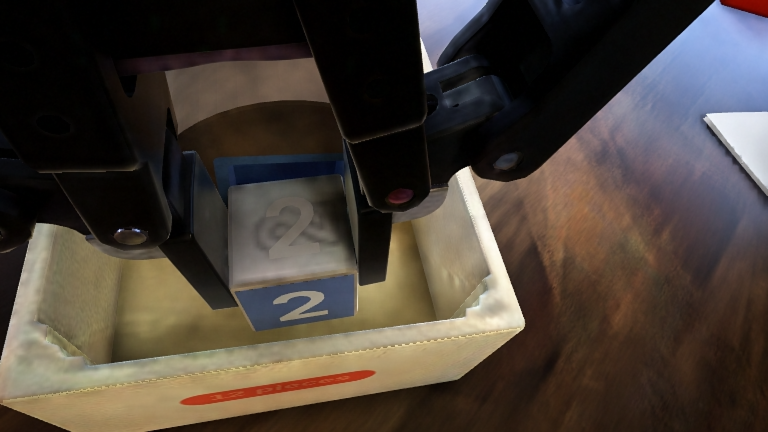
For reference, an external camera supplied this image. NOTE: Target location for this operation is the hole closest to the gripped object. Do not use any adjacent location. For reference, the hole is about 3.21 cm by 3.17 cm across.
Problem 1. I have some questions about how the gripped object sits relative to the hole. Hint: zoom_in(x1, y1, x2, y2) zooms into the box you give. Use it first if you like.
zoom_in(140, 80, 390, 330)
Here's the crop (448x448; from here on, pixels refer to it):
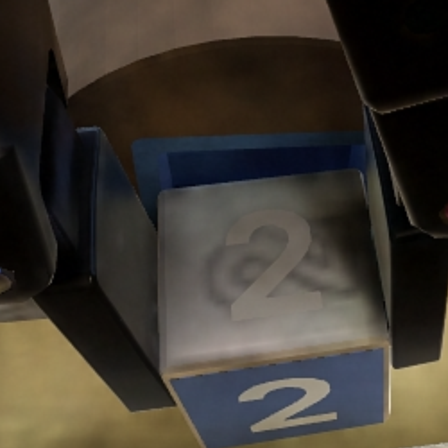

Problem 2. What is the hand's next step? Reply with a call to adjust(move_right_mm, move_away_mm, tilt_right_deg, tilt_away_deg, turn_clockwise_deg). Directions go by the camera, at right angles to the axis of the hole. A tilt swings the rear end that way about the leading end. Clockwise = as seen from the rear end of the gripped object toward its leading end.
adjust(0.3, -2.4, 1, 1, 7)

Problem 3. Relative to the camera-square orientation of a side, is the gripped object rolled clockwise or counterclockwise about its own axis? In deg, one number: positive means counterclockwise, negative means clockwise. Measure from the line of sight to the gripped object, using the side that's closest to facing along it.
+3

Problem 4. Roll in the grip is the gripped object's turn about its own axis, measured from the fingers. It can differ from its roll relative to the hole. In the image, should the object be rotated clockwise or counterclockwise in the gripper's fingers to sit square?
counterclockwise

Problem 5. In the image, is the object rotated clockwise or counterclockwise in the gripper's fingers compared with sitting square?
clockwise
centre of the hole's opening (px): [271, 211]
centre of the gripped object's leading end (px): [271, 230]
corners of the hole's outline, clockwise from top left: [155, 152], [382, 143], [360, 256], [174, 270]
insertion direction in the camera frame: [-0.20, -0.84, 0.51]
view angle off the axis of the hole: 55 degrees
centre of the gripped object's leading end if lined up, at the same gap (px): [272, 221]
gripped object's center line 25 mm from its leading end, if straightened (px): [287, 373]
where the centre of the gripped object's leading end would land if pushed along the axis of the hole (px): [270, 219]
